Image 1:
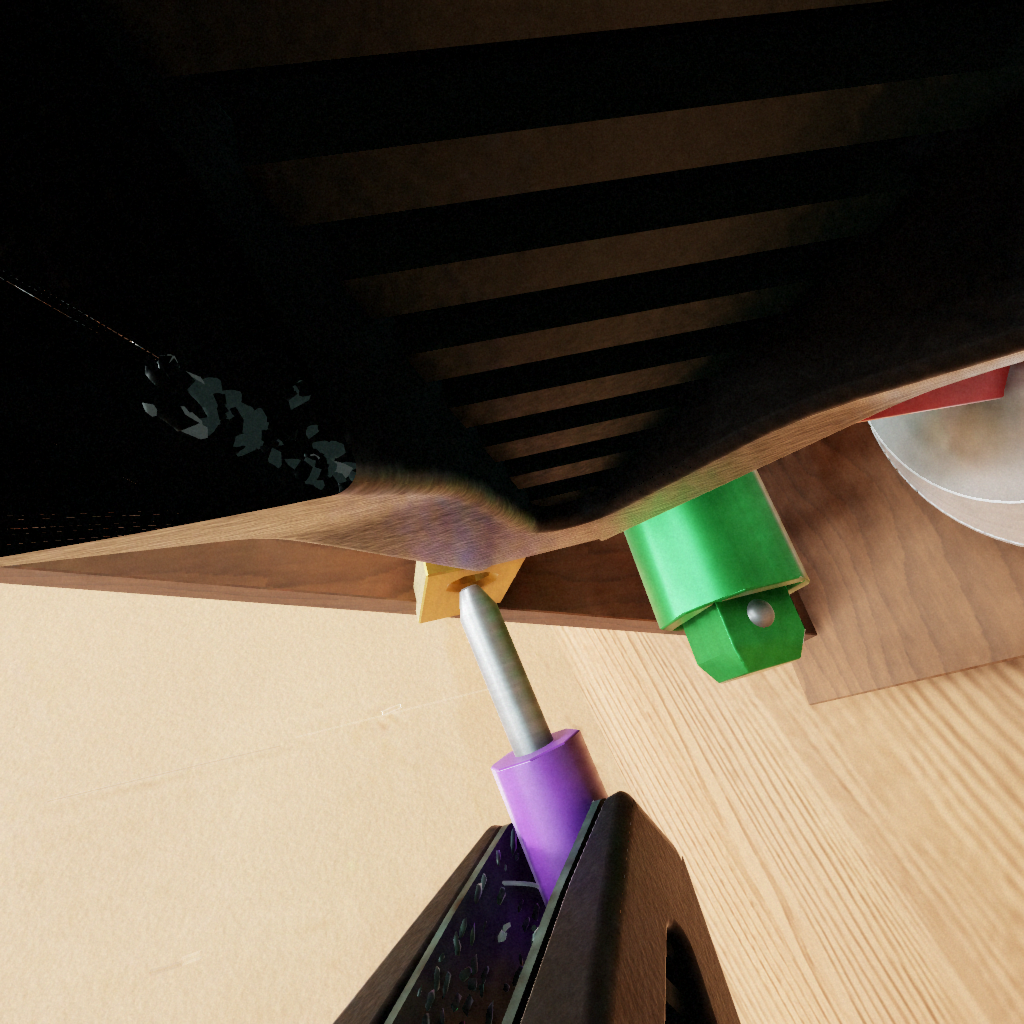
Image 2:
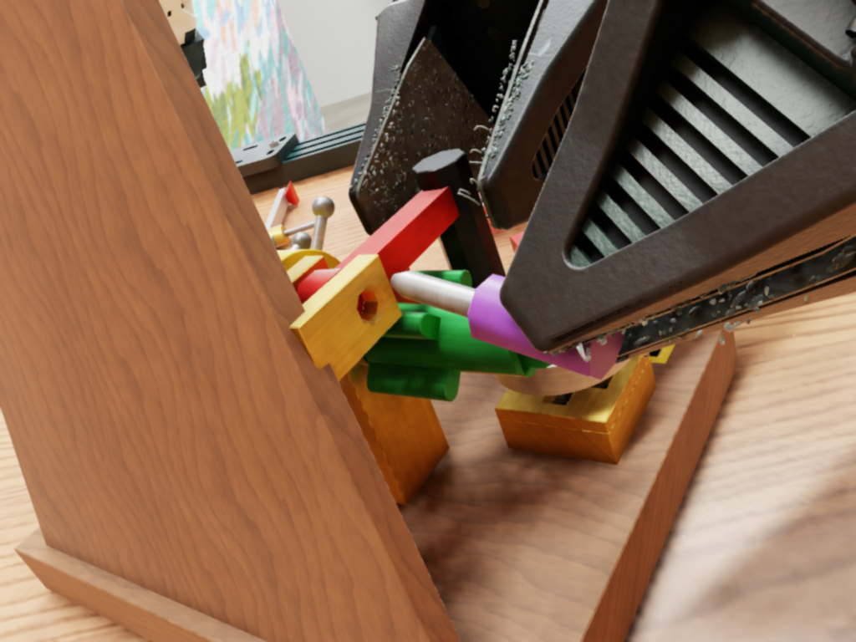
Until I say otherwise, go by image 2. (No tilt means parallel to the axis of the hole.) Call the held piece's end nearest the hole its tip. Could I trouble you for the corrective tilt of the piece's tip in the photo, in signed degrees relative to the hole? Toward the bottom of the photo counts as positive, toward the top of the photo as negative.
+13°

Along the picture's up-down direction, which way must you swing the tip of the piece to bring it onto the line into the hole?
Downward

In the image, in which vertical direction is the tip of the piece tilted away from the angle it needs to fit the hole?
Up

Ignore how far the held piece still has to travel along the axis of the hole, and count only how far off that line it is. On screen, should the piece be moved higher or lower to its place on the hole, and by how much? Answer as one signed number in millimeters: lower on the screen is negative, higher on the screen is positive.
-5.4 mm

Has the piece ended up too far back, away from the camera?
Yes

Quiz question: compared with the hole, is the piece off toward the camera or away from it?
Away from it

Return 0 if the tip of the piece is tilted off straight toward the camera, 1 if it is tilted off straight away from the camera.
1

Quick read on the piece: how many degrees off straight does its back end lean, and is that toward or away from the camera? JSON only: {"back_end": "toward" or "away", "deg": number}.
{"back_end": "toward", "deg": 2}

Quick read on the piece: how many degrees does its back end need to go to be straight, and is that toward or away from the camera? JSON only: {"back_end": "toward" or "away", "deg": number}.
{"back_end": "away", "deg": 2}
